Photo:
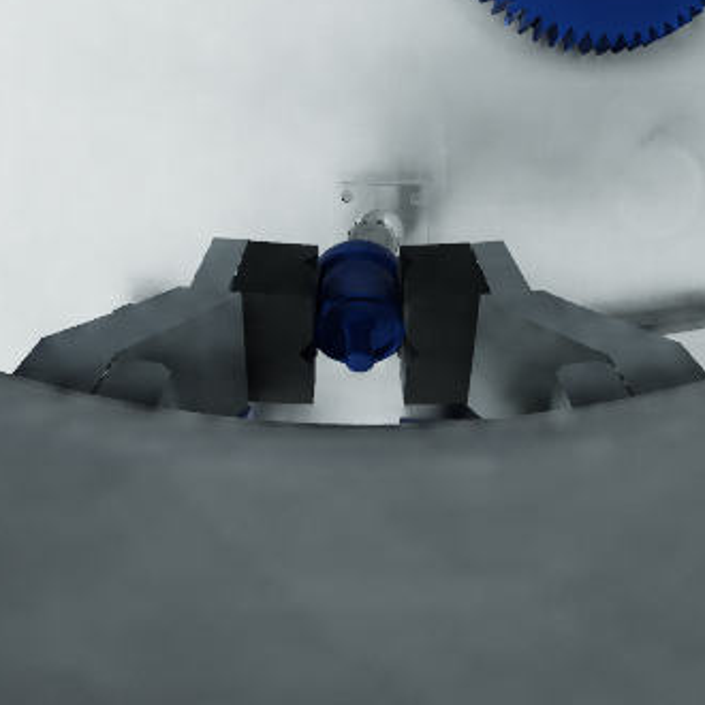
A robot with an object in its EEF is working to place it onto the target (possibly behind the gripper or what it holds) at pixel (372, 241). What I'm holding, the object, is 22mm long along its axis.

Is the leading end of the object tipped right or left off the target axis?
Left
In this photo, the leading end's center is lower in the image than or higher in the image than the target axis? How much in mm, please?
Lower, 4.9 mm
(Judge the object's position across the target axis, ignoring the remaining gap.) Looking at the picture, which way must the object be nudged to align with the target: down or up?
Up
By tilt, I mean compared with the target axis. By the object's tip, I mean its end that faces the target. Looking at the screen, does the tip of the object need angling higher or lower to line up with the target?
Lower
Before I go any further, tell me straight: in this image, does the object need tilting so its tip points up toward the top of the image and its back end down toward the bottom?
No
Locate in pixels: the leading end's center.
[357, 276]
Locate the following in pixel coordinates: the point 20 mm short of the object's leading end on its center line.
[359, 356]
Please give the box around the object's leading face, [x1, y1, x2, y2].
[312, 238, 403, 312]
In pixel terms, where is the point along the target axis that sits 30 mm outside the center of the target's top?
[346, 277]
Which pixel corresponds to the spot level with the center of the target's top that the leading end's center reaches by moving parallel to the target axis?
[361, 271]
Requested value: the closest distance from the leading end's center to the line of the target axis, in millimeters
5.2 mm
